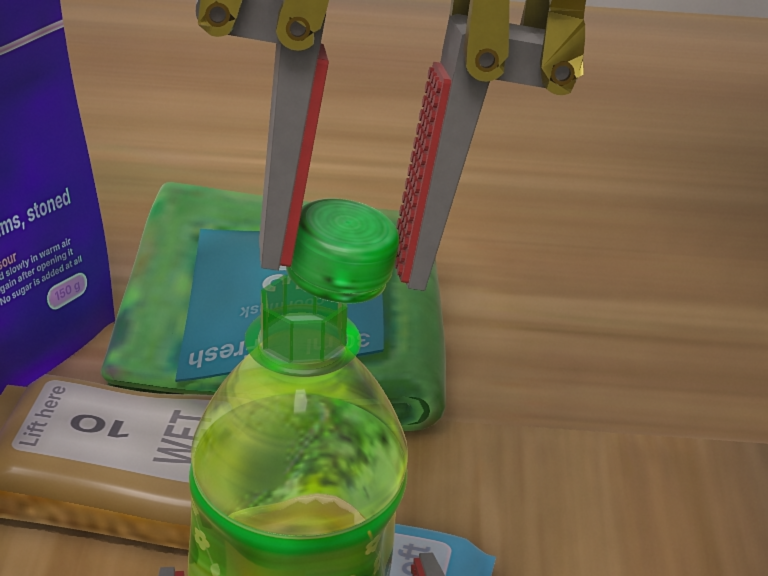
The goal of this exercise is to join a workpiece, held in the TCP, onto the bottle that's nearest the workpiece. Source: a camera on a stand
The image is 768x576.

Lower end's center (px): (335, 275)
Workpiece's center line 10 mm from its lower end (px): (342, 244)
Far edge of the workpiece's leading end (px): (336, 248)
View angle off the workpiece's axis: 58 degrees
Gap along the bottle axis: 3.0 mm
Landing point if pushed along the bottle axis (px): (335, 283)
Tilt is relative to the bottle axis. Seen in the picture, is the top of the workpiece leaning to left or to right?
right
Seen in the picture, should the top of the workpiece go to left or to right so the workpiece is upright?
left
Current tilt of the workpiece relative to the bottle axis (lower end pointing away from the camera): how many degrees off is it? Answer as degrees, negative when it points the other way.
-3
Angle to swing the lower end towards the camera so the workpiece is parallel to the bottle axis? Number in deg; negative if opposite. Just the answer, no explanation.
-3
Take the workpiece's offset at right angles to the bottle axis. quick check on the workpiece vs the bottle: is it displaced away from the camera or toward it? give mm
away from the camera, 7.4 mm
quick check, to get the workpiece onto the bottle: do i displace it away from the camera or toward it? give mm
toward the camera, 7.4 mm
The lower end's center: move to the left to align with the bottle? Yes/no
Yes
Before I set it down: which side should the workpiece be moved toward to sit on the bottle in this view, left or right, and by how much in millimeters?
Left, 8.5 millimeters
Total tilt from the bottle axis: 9 degrees
